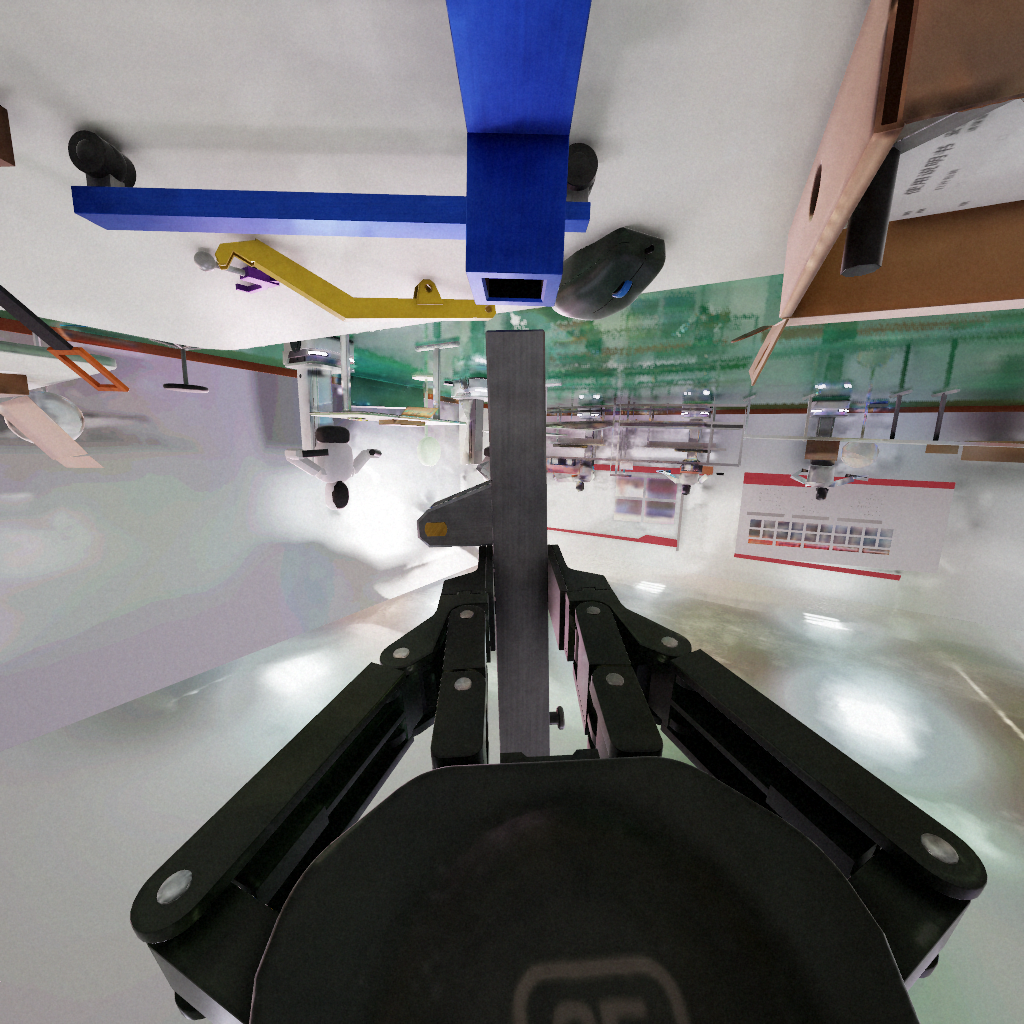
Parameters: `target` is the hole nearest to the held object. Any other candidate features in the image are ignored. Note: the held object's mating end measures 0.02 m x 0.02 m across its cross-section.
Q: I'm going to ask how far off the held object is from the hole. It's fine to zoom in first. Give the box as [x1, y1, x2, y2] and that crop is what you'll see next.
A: [300, 200, 650, 550]
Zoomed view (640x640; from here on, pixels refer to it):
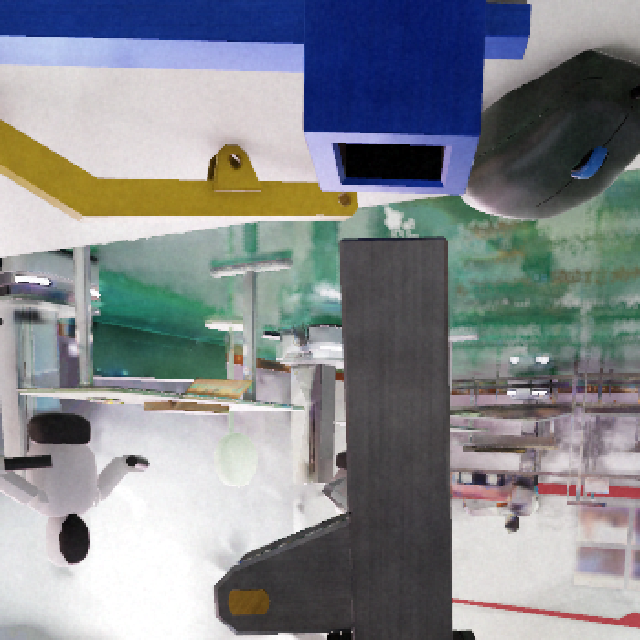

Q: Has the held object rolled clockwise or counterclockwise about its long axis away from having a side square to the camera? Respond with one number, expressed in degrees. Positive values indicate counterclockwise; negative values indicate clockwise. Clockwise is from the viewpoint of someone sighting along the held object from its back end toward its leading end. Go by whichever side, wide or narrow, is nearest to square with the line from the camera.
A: -3

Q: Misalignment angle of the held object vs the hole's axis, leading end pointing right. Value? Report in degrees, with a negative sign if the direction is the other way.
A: -3

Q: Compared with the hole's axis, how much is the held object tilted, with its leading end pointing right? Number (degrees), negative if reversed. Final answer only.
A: -3

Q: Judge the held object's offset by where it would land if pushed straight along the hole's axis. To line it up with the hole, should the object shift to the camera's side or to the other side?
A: the other side

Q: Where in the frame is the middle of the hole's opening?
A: (392, 166)

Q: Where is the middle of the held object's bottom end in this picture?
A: (391, 250)

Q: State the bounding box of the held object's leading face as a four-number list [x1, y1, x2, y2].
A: [338, 235, 448, 263]

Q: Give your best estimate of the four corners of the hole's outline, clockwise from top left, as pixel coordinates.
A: (334, 143), (448, 146), (442, 186), (342, 183)

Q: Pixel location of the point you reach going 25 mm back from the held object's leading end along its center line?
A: (394, 381)

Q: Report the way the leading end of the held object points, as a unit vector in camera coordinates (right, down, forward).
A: [-0.03, -0.98, -0.17]

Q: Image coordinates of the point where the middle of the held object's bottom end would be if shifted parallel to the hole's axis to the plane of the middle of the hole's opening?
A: (394, 153)

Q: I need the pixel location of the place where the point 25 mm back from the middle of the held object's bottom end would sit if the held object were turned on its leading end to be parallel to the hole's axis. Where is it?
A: (387, 381)

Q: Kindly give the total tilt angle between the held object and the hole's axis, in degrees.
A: 3°
